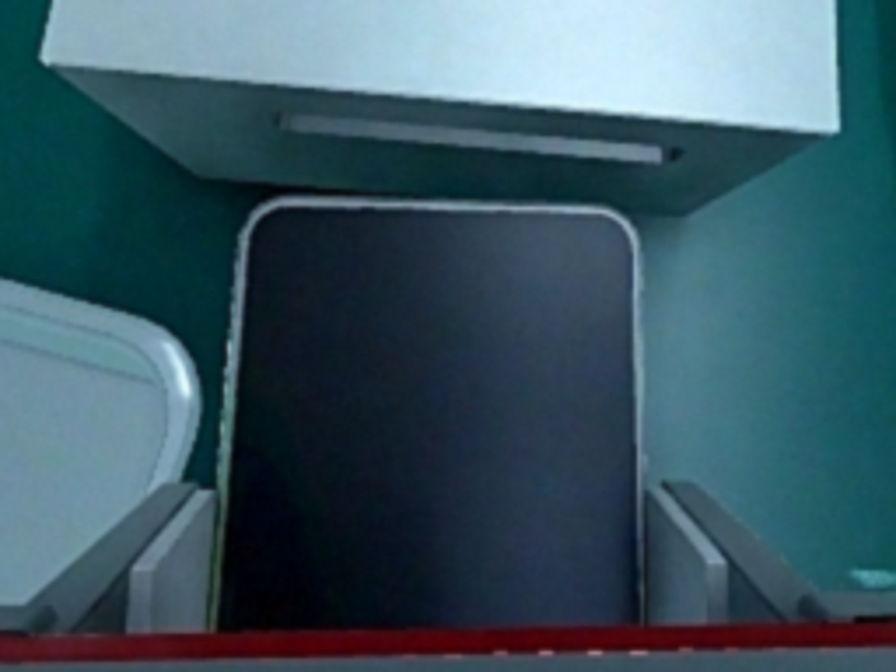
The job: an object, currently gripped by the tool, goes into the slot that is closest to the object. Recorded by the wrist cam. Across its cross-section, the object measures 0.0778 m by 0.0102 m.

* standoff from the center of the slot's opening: 12 mm
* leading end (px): (444, 200)
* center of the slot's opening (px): (478, 139)
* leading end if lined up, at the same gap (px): (473, 198)
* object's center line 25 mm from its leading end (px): (440, 330)
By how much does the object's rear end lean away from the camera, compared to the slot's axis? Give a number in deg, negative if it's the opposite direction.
2
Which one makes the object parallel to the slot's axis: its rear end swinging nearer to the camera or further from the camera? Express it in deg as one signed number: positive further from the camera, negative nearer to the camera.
-2
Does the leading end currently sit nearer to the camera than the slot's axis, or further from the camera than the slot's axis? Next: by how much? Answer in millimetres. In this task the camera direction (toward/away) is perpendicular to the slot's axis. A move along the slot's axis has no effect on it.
Hard to tell from this view: somewhere between 3 mm nearer and 10 mm further. I'd look again from closer, or from another side.
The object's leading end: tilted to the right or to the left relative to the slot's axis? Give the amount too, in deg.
3° left
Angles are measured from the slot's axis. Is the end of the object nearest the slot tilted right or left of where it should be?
left
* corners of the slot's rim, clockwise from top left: (264, 111), (689, 149), (672, 163), (277, 129)
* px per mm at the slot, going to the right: 5.1
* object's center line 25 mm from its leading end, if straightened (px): (432, 330)
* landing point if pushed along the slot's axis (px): (450, 142)
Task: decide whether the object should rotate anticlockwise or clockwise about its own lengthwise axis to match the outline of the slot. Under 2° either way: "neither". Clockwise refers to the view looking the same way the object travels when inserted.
neither
